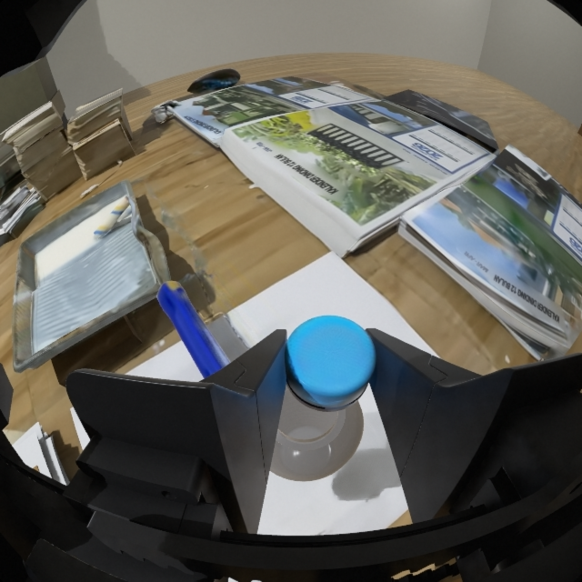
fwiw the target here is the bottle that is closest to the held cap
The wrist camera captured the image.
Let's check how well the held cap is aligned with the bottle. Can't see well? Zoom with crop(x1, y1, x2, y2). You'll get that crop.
crop(250, 290, 470, 510)
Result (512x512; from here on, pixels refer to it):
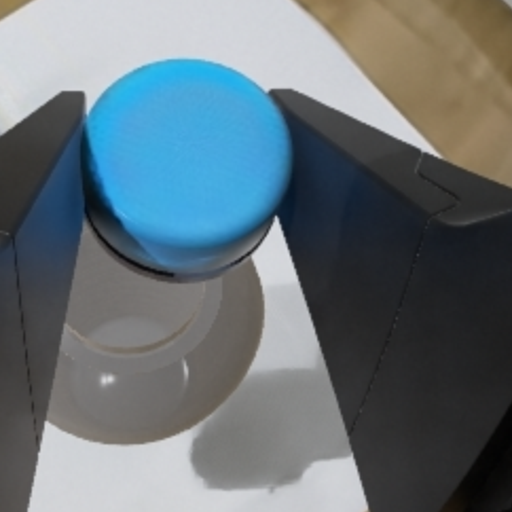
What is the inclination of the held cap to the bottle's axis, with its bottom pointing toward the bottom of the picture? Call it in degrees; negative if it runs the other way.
+7
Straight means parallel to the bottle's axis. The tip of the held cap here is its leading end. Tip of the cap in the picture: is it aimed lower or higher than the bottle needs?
lower
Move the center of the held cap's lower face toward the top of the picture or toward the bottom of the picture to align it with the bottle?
Down
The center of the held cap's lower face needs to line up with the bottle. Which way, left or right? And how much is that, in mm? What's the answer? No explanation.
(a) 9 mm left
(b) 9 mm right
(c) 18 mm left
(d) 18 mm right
a
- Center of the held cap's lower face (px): (178, 190)
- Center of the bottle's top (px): (126, 269)
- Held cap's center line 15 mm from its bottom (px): (190, 146)
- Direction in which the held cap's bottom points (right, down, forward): [0.00, 0.66, 0.75]
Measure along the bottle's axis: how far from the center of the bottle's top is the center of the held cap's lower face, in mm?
Hard to tell from nearly end-on: roughly 1 to 13 mm. A look from the side would help.
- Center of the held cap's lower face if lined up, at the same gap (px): (127, 264)
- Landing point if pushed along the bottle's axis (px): (175, 198)
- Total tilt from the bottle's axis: 7°
